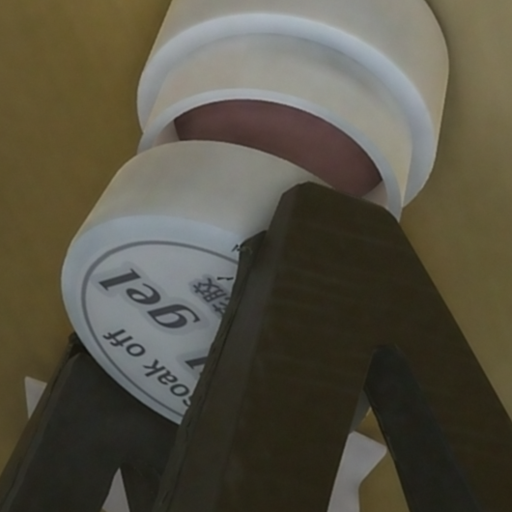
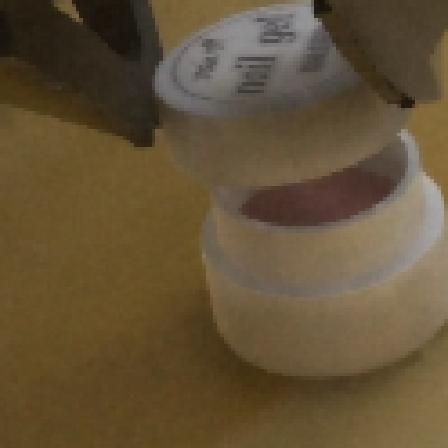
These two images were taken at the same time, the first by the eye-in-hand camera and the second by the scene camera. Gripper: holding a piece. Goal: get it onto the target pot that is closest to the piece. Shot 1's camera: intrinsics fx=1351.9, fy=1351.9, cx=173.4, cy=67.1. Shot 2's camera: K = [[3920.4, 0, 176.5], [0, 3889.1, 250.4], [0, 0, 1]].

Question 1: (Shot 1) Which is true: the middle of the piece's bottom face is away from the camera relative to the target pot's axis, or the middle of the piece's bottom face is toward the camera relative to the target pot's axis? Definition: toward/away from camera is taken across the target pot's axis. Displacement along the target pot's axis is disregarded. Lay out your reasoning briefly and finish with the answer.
Shot 1: leading end at (250, 263), target pot at (265, 190)
Shot 2: leading end at (290, 127), target pot at (313, 168)
Let g be the gap along the axis, d the offset away from shot 1's camera, and s the offset to the right in shot 1
s ≈ 0.6 mm
In shot 1 it looks 7.8 mm out along the axis: 0.74 g + 0.68 d = 7.8
In shot 2 it looks -2.2 mm across the axis (right is positive): -0.96 d + 0.3 s = -2.2
Solving: g = 8.3 mm, d = 2.5 mm
Answer: away
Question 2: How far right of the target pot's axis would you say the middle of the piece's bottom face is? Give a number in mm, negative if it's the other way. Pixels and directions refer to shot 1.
0.6
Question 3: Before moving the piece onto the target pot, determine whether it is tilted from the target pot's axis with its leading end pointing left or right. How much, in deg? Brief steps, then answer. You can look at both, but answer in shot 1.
Leading end at (250, 263)
10 mm back along its center line: (214, 334)
If it were straight, that would be at (229, 339)
The difference has a component of 16.2 px left
At about 10.19 px/mm, that's 16.2 / 10.19 = 1.6 mm
Its back end leans asin(1.6 / 10) = 9° that way, so its leading end points right
Answer: 9 degrees right
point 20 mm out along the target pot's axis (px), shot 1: (224, 337)
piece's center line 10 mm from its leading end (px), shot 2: (275, 62)
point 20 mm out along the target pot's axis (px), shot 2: (293, 48)
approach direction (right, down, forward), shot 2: [0.15, 0.79, 0.59]
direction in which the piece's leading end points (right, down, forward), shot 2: [0.21, 0.86, 0.46]
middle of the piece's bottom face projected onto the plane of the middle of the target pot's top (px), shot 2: (298, 176)
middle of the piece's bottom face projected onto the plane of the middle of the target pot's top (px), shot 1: (266, 206)
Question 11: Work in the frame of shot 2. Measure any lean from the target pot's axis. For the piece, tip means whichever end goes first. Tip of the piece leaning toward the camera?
Yes
